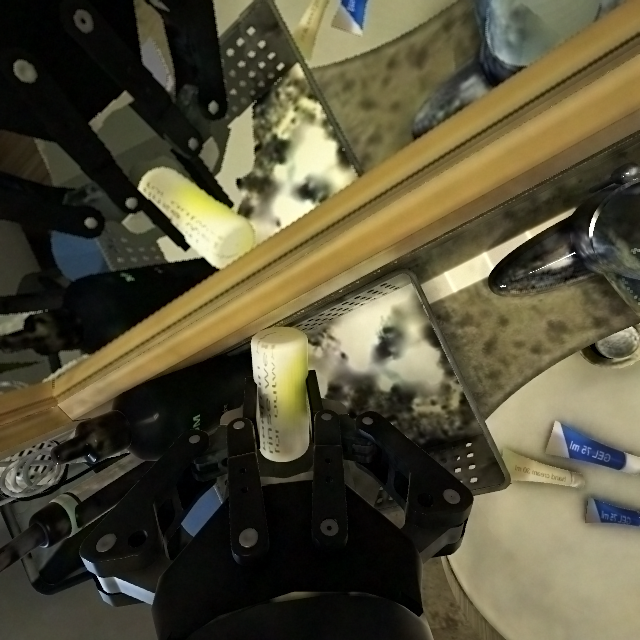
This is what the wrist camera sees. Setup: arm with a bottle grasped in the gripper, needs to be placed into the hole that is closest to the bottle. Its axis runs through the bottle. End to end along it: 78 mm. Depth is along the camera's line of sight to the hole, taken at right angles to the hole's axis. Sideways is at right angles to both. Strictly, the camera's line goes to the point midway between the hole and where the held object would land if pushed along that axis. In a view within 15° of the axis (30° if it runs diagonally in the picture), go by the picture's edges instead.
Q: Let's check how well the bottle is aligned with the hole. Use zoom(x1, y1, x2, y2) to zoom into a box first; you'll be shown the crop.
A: zoom(90, 290, 370, 570)
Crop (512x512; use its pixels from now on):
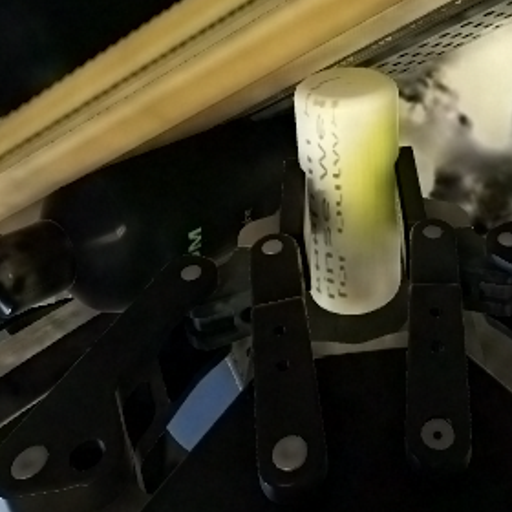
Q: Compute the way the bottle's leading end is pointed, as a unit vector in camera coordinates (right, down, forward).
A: [0.02, 0.93, 0.36]
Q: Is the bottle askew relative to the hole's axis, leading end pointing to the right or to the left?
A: left
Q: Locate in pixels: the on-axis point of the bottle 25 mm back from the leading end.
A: (351, 228)
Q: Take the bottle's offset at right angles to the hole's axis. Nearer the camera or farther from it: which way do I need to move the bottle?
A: Farther from it.
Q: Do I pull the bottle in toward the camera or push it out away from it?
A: Push it out away from the camera, 2 mm.
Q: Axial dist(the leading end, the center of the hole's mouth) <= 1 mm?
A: no
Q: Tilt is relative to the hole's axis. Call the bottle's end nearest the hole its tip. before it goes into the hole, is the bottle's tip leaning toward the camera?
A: no
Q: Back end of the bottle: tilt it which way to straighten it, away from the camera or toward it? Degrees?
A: Away from the camera, 13.1°
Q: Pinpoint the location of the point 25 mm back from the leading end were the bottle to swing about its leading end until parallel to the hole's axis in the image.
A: (320, 232)
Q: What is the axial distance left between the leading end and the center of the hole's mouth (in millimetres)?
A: 15
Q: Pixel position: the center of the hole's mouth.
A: (374, 315)
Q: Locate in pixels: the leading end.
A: (355, 288)
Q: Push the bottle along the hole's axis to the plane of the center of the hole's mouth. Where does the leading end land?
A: (374, 319)
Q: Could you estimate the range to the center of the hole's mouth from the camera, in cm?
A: 24.7 cm
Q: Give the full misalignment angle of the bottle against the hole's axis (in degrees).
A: 25.0
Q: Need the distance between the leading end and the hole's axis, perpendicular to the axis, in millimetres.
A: 2
